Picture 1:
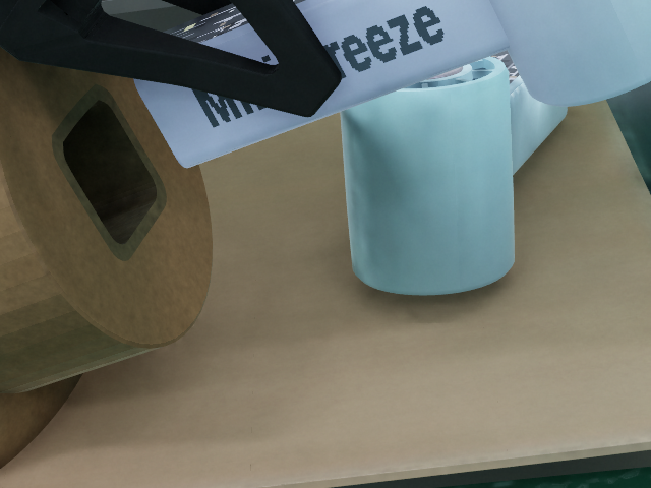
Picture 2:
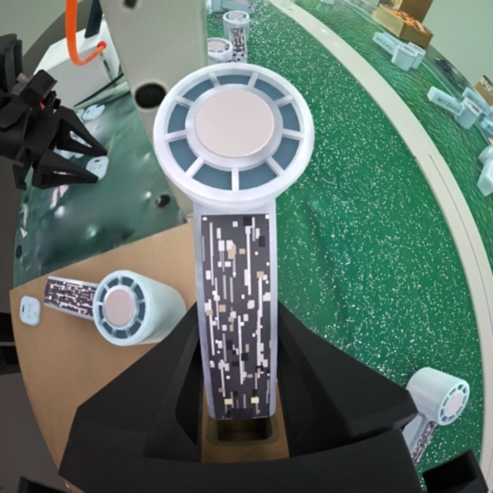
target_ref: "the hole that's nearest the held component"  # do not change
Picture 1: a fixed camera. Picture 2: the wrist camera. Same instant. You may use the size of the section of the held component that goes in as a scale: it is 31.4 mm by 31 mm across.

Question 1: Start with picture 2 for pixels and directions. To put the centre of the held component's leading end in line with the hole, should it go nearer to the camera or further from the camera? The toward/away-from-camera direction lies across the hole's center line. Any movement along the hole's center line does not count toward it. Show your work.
Picture 2: leading end at x=241, y=399, hole at x=242, y=421
Picture 1: leading end at x=174, y=99, hole at x=111, y=171
Let g be the gap along the axis, d the offset away from picture 2's camera, and s the offset to the right in picture 2
s ≈ -0.2 mm
In picture 2 it looks 11.6 mm out along the axis: 0.71 g + 0.71 d = 11.6
In picture 1 it looks -11.7 mm across the axis (down is positive): 0.96 d + 0.28 s = -11.7
Solving: g = 28.5 mm, d = -12.1 mm
=> further
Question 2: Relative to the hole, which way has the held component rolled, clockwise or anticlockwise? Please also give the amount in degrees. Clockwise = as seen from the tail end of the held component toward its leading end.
anticlockwise, 1°
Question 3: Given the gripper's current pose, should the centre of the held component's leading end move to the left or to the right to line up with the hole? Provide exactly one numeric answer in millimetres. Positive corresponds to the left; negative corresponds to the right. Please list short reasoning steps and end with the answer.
Leading end at x=241, y=399, hole at x=242, y=421
Gap along the axis ≈ 28.4 mm
Pushed straight in, it lands at x=242, y=435
Its miss has a component of 0.4 px to the left
Scale that way ≈ 1.73 px/mm
Offset = 0.4 / 1.73 = 0.2 mm
=> -0.2
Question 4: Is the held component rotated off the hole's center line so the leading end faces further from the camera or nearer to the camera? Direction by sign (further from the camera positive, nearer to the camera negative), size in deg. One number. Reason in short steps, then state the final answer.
If it were straight, the held component would be seen about 50° from end-on
It's seen about 51° from end-on
Its tail end leans 51 - 50 = 1° further from the camera, so its leading end points nearer to the camera
=> -1
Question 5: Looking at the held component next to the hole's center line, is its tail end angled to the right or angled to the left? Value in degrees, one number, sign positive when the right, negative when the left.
-1
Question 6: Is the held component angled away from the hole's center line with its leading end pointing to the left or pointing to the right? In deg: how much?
right, 1°
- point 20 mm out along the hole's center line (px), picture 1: x=170, y=148
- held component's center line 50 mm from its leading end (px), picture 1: x=336, y=35
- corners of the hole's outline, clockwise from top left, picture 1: x=102, y=92, x=161, y=192, x=120, y=251, x=56, y=147
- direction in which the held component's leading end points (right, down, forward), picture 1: [-0.86, 0.29, 0.41]
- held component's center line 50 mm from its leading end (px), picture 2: x=237, y=309
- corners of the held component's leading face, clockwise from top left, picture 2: x=212, y=384, x=267, y=381, x=277, y=417, x=208, y=420
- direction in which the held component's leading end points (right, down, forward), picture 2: [0.03, 1.00, 0.04]
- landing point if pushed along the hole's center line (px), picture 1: x=89, y=133
